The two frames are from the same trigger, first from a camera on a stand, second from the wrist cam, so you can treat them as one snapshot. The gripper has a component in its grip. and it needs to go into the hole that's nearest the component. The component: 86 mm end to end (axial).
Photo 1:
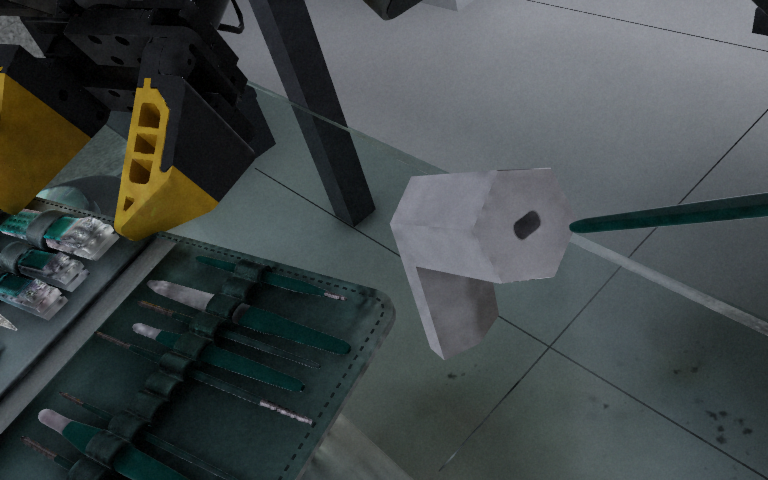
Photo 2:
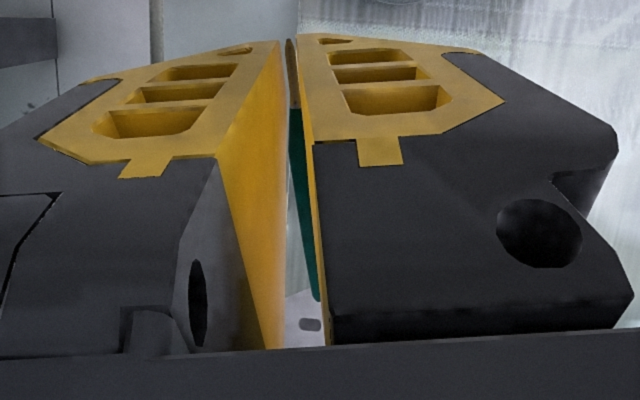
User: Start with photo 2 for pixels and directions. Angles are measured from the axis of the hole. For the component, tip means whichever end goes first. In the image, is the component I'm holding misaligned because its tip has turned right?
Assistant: Yes

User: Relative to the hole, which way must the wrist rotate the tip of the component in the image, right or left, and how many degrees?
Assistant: Left, 15 degrees

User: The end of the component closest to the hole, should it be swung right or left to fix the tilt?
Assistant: It should be swung left.
